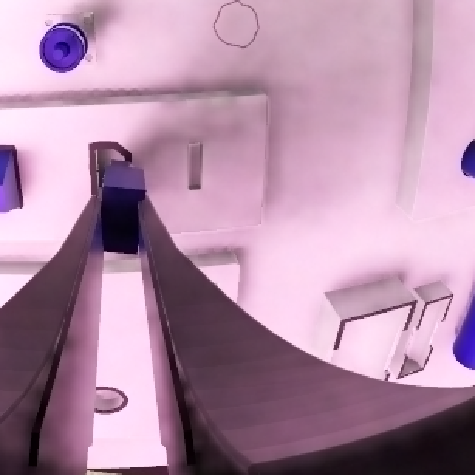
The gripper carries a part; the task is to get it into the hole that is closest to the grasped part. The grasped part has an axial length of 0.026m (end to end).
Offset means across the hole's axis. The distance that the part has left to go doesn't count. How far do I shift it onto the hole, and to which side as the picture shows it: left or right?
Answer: 3.1 mm to the left
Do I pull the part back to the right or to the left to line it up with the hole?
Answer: left
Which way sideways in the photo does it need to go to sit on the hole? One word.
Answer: left
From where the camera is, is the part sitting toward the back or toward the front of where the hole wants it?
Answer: back
